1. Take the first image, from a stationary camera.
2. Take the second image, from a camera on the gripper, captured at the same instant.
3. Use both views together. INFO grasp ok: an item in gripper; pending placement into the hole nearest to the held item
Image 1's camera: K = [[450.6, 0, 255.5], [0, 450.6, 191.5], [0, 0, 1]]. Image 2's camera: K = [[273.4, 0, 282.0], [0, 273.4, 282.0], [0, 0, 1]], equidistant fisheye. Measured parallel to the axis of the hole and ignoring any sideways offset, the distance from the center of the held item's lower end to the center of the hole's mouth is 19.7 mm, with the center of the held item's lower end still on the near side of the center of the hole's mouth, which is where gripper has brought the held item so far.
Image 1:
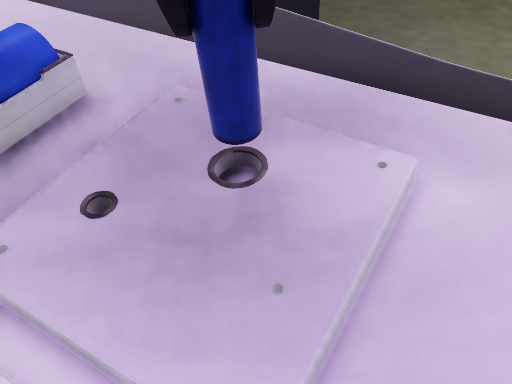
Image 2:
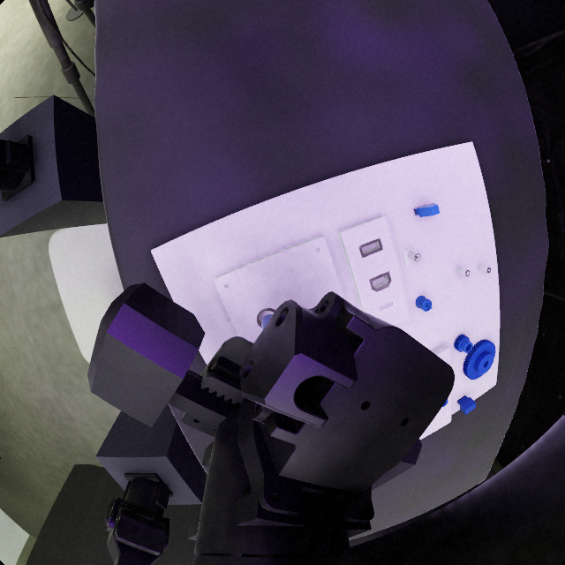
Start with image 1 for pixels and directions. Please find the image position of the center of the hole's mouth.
(237, 165)
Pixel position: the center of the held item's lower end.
(237, 128)
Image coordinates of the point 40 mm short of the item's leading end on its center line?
(221, 9)
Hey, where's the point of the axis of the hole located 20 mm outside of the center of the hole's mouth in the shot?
(232, 120)
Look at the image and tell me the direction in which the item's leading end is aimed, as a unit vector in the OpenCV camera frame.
[0.07, 0.64, 0.76]
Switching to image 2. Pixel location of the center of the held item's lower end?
(270, 322)
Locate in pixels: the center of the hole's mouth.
(268, 319)
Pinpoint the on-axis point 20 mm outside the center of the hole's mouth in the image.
(269, 327)
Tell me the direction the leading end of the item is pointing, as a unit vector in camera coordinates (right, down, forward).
[-0.15, -0.19, 0.97]
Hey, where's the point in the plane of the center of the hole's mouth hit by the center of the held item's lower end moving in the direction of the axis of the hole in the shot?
(268, 314)
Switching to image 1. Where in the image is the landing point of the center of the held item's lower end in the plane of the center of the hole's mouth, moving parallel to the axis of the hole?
(242, 173)
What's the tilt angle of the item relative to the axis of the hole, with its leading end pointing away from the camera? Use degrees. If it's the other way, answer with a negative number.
4
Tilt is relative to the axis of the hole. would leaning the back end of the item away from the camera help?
yes
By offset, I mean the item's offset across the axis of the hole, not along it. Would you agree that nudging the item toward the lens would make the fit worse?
Yes
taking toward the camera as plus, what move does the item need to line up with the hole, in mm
-4.0 mm
